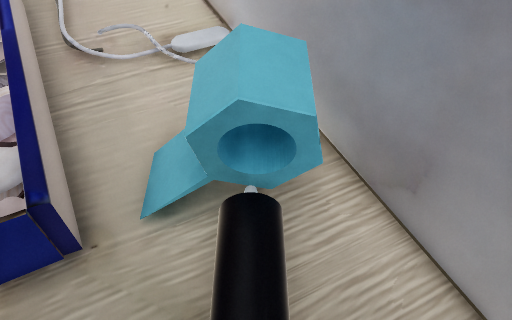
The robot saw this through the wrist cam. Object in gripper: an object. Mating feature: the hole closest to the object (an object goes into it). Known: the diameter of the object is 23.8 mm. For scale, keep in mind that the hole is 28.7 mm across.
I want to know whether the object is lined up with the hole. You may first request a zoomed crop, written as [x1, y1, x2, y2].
[60, 30, 350, 320]
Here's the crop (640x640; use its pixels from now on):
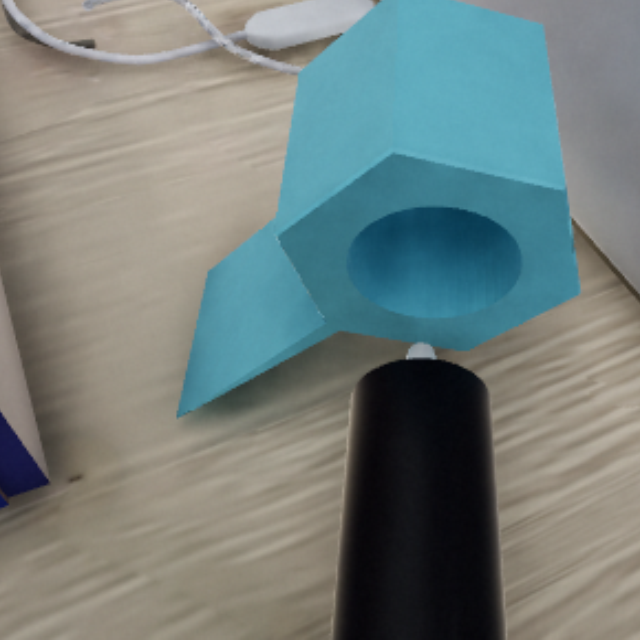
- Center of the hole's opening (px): [434, 267]
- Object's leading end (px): [421, 350]
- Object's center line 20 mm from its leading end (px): [420, 443]
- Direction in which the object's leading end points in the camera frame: [0.00, -0.70, 0.72]
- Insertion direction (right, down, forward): [0.00, -0.79, 0.61]
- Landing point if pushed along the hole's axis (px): [421, 336]
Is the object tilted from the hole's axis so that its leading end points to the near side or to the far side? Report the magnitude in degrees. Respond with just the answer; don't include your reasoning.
8.1° to the far side
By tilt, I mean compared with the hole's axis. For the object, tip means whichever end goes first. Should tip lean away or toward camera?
toward
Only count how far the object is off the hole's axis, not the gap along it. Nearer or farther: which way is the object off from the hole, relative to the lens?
Farther
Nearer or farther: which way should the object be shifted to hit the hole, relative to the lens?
Nearer
